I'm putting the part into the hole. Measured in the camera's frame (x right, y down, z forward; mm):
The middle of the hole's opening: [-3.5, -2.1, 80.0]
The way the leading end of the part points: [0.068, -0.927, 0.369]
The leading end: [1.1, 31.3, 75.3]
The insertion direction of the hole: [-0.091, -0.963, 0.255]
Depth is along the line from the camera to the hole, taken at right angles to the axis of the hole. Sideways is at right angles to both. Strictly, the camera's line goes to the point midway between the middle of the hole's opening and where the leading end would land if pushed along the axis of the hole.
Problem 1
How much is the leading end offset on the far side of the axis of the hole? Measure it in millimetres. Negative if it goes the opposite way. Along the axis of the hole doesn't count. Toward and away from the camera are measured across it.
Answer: 4.0
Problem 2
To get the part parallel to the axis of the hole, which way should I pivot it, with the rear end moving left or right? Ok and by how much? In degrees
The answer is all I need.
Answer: Right, 9°
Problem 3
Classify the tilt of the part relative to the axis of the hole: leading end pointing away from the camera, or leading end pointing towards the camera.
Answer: Away
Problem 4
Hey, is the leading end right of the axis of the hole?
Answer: Yes
